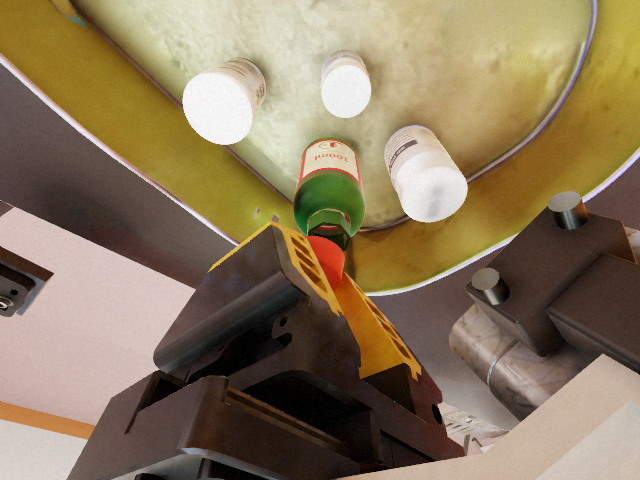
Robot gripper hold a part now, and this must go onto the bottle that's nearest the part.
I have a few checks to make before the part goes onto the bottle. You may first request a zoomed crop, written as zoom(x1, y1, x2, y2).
zoom(250, 190, 370, 310)
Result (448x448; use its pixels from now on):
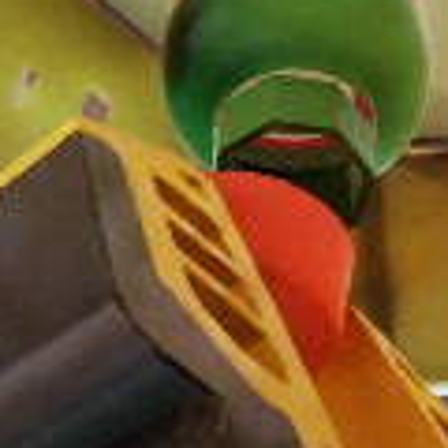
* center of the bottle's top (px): (290, 187)
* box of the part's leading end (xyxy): [149, 168, 353, 308]
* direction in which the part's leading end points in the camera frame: [0.19, -0.71, 0.68]
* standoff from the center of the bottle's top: 4.8 mm
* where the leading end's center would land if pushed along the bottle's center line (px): (251, 219)

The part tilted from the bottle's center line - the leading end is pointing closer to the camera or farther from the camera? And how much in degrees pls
8° closer

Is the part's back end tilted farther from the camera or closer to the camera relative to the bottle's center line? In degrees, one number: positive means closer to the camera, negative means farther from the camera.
-8

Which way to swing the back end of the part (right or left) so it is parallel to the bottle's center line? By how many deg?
9° right

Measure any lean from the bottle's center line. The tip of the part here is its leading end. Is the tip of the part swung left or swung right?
It's swung right.

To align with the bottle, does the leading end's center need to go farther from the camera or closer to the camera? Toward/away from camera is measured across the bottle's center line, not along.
closer
